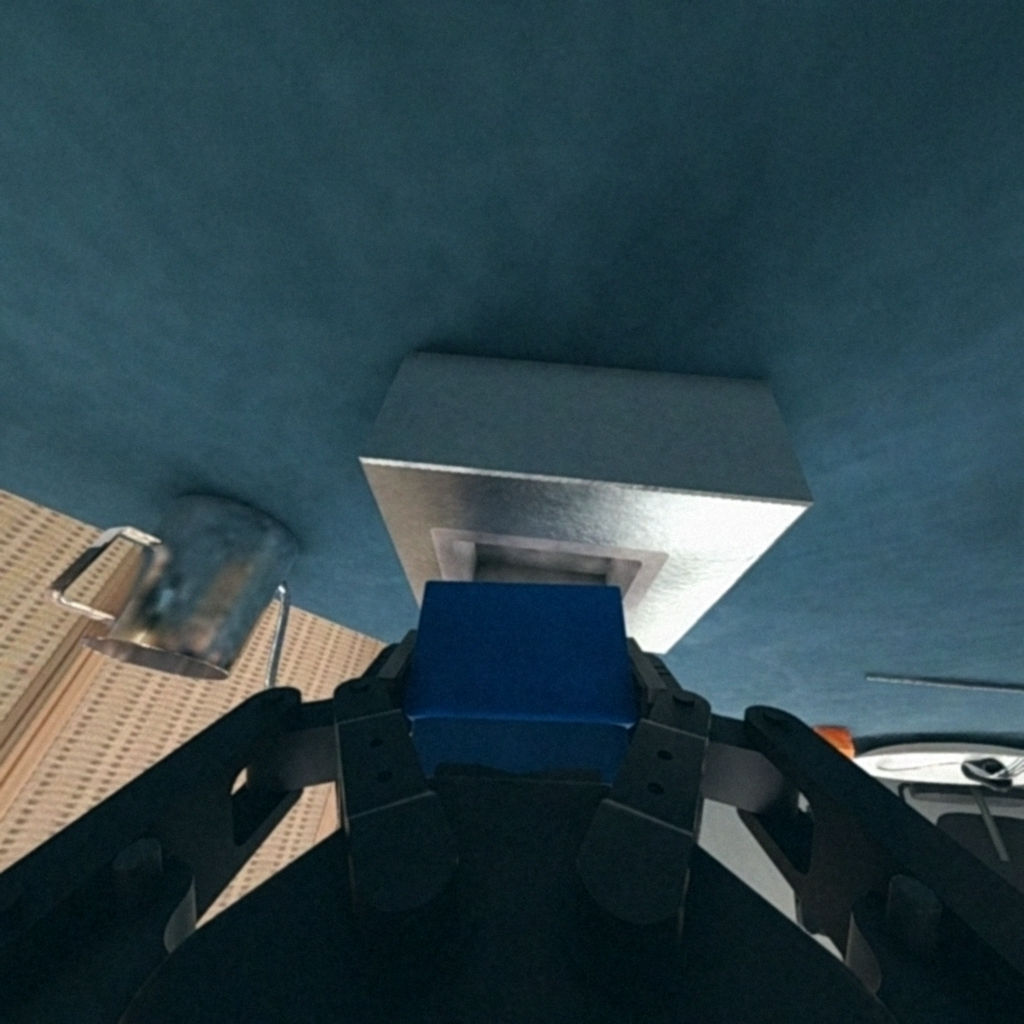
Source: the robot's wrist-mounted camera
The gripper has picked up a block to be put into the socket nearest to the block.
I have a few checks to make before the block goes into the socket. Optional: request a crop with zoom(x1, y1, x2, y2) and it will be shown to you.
zoom(340, 440, 710, 810)
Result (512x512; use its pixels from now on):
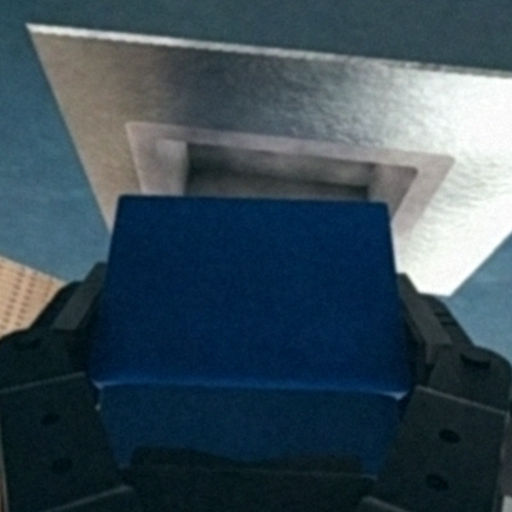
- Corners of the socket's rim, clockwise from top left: (154, 138), (420, 167), (367, 264), (174, 241)
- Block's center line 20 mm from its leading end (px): (248, 324)
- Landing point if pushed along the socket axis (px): (254, 209)

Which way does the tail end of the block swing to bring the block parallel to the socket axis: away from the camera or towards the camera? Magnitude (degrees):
1° towards

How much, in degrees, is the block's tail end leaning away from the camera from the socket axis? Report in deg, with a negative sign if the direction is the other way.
+1
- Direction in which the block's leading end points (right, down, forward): [0.03, -0.81, 0.58]
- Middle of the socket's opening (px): (276, 210)
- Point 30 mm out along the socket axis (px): (267, 318)

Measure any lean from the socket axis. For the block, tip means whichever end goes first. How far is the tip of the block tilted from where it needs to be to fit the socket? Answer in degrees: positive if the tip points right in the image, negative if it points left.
-5°

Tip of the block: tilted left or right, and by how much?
Left by 5°
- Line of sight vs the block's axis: 69°
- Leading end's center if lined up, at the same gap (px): (273, 249)
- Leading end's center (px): (250, 248)
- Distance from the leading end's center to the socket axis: 6.3 mm
